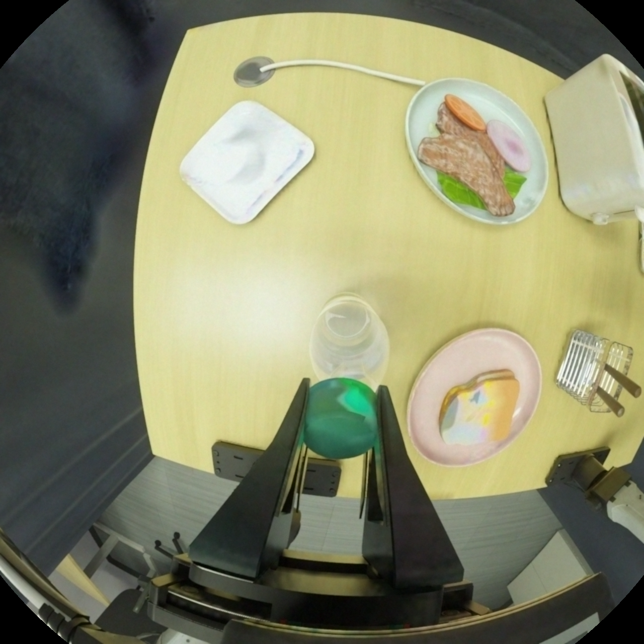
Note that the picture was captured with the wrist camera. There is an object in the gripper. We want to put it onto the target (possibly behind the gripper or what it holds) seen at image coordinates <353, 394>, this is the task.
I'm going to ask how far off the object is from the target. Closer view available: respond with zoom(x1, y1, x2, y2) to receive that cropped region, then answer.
zoom(260, 330, 400, 470)
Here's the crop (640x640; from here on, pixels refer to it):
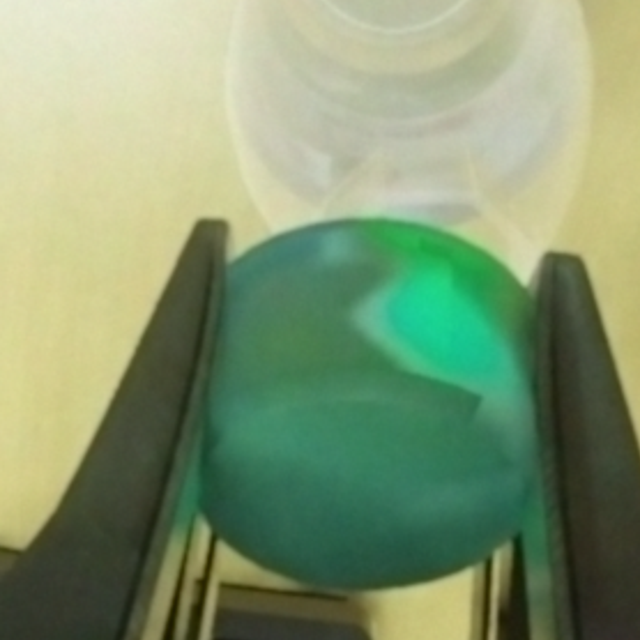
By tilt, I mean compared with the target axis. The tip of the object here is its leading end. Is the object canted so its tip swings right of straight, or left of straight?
Right
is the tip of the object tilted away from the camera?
no
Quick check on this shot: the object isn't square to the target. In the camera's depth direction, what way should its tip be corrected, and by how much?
Away from the camera, 18°
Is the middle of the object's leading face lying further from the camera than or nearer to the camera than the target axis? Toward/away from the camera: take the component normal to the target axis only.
nearer
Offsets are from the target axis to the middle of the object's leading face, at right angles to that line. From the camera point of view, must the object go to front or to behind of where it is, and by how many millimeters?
To behind, 3 mm
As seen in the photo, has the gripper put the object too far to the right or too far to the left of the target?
It has put it too far to the left.
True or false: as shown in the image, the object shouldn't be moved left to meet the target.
True
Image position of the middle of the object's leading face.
(368, 345)
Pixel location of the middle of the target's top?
(426, 292)
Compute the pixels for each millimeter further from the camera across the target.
8.5
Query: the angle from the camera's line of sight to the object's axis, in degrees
47°
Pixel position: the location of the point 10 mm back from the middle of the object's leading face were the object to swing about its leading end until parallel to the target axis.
(367, 399)
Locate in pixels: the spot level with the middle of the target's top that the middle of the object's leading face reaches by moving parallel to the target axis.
(369, 269)
